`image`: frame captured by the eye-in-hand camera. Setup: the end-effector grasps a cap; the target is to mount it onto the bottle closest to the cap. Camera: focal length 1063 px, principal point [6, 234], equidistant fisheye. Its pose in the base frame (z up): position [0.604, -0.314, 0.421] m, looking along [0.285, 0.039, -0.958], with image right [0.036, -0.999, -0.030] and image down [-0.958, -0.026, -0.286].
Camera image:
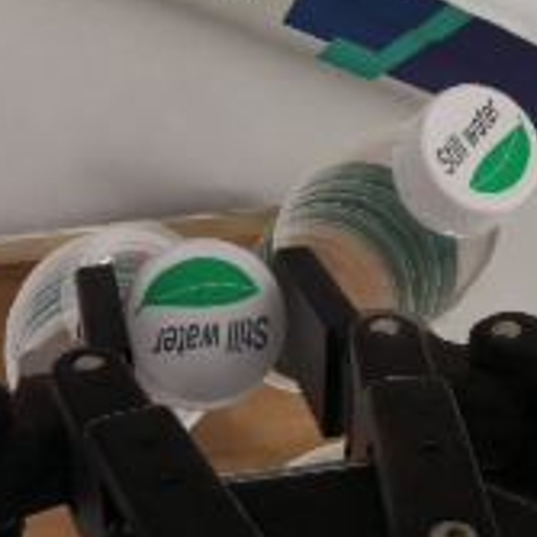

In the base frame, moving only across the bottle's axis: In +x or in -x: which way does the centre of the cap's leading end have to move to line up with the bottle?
+x

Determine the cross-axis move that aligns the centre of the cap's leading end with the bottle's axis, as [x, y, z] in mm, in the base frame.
[11.3, 11.2, 0.0]

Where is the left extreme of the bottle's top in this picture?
[77, 279]

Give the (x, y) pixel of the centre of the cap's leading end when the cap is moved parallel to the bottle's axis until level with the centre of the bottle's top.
[194, 334]

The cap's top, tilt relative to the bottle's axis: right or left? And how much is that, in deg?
Left, 2°

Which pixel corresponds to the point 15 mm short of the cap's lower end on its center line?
[205, 318]

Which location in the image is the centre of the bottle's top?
[140, 279]

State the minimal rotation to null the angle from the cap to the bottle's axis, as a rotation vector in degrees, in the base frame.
[2, 2, 0]

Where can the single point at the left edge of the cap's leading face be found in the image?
[115, 332]

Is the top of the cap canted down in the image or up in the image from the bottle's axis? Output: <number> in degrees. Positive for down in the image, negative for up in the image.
2

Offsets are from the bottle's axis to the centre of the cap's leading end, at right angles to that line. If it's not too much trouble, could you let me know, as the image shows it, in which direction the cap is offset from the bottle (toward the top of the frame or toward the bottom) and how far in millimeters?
Toward the bottom of the frame, 11.7 mm

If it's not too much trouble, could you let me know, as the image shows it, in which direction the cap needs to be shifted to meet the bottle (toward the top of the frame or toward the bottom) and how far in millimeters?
Toward the top of the frame, 11.7 mm

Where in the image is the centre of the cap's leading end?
[196, 331]

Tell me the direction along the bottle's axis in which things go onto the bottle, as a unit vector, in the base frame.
[0.00, 0.00, -1.00]
